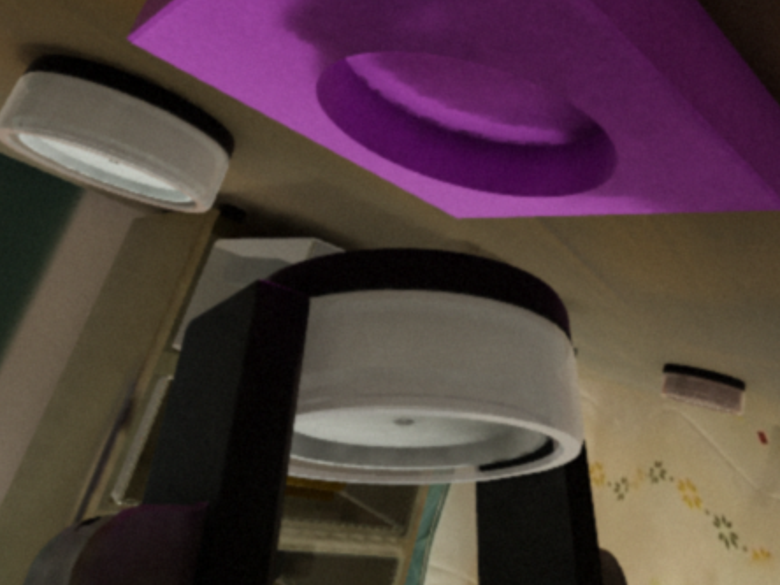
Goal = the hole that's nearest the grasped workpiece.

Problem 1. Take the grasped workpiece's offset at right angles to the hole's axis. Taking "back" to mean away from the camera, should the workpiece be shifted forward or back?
forward

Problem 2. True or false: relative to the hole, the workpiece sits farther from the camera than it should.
True

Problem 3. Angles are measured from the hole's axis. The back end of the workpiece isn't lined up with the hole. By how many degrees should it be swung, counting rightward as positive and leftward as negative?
-13°

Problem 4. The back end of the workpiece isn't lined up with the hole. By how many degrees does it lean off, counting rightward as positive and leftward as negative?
+13°

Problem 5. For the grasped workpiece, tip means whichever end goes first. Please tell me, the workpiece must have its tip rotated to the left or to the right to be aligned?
To the right.

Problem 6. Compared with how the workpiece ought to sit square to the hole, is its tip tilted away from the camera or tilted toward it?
Away from the camera
